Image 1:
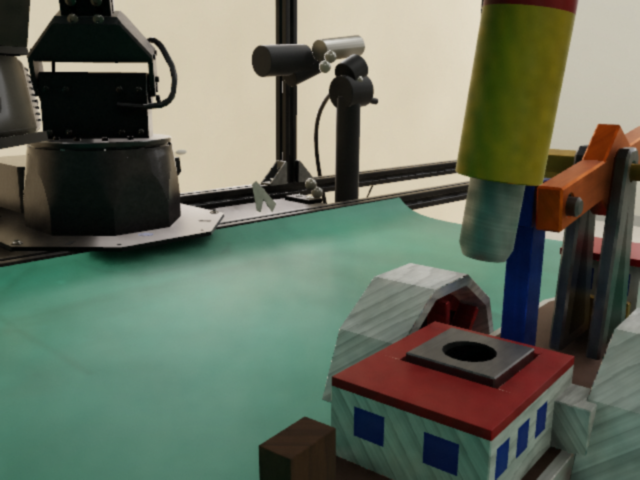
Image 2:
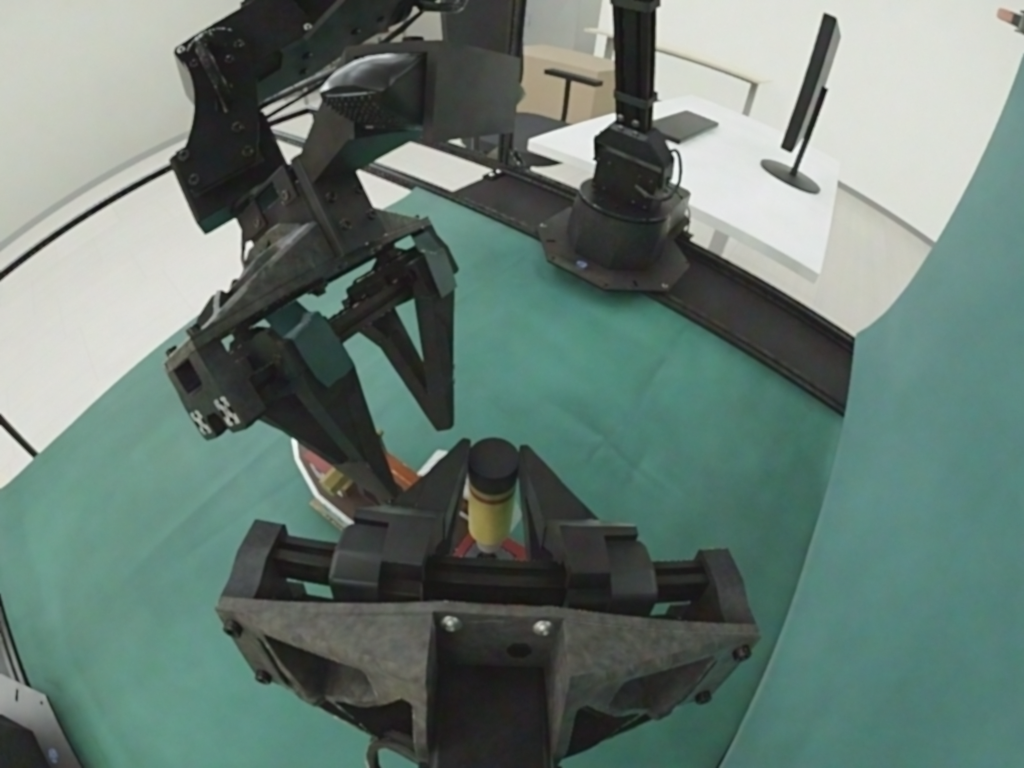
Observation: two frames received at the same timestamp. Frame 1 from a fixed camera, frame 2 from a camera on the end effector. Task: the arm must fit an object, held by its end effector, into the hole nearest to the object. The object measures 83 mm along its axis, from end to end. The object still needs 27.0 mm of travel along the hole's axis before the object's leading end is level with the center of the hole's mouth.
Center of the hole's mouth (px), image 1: [469, 351]
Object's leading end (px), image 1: [483, 256]
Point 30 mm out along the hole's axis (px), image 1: [476, 244]
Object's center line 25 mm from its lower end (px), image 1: [501, 162]
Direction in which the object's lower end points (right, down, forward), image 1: [-0.12, 0.97, 0.22]
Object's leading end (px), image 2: [489, 544]
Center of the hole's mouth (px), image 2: [487, 561]
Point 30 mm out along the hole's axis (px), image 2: [488, 545]
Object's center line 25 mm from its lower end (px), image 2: [490, 523]
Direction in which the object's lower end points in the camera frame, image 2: [-0.06, 0.72, 0.69]
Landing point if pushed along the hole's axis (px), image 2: [487, 558]
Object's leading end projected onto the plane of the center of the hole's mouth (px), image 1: [477, 352]
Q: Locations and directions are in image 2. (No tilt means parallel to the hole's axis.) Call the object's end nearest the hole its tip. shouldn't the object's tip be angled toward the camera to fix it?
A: no
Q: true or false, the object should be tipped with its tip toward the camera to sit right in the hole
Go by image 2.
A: false
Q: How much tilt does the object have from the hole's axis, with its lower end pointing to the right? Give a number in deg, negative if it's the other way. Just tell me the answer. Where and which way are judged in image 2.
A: 1
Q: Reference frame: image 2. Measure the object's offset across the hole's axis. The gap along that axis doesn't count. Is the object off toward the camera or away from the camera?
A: away from the camera
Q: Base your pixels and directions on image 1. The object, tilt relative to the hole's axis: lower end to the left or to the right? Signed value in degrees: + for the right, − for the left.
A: -6
